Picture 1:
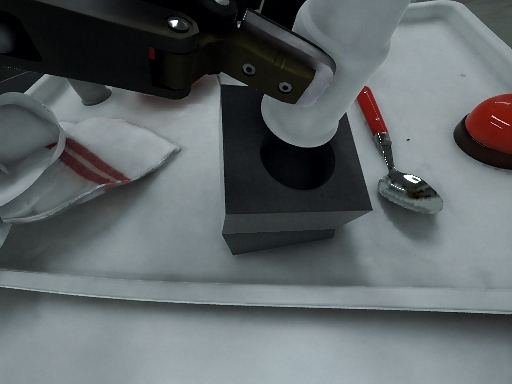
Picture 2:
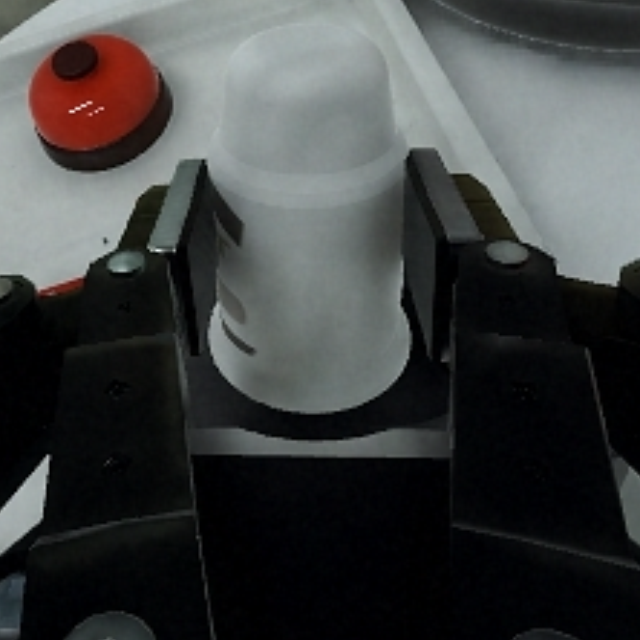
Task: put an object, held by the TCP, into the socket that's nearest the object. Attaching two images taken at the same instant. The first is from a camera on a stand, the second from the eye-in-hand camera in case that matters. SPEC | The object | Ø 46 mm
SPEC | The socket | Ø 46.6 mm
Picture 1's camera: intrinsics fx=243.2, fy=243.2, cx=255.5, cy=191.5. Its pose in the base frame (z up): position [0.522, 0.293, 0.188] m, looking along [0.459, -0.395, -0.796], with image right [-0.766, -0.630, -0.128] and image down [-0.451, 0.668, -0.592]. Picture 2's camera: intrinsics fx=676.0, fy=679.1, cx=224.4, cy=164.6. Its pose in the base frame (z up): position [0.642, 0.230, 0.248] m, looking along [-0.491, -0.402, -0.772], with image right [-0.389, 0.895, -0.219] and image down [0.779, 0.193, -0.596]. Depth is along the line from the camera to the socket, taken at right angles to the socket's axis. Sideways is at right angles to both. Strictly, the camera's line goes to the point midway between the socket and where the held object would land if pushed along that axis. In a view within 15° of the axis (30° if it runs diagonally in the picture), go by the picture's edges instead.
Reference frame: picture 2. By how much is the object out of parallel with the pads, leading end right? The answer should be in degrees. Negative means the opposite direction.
-1.3

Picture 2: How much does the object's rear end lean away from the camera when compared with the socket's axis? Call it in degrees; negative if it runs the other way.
1.1

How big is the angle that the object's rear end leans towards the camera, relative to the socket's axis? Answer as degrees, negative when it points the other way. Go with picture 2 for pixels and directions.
-1.1

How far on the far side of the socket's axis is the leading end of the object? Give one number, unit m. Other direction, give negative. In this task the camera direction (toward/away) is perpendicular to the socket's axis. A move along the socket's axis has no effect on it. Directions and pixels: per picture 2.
-0.0097

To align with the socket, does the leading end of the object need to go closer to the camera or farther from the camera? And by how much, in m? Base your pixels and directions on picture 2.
0.0097 m farther

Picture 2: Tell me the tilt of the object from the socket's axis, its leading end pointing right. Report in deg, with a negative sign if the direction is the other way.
1.1
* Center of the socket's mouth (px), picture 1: (298, 153)
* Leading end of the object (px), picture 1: (300, 113)
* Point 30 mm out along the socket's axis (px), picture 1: (319, 121)
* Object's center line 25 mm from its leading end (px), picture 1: (318, 78)
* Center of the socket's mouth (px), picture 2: (378, 345)
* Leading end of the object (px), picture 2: (307, 331)
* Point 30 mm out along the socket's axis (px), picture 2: (387, 251)
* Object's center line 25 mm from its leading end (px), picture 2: (307, 244)
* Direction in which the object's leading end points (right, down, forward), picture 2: [0.07, 0.86, 0.51]
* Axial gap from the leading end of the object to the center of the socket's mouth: 0.0124 m
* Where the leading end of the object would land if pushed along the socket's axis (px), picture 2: (307, 368)
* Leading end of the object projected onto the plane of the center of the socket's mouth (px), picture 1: (293, 126)

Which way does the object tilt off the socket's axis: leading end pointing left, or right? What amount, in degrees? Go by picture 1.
1.1 deg left

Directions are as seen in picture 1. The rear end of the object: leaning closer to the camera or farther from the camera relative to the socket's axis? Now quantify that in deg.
1.2 deg farther
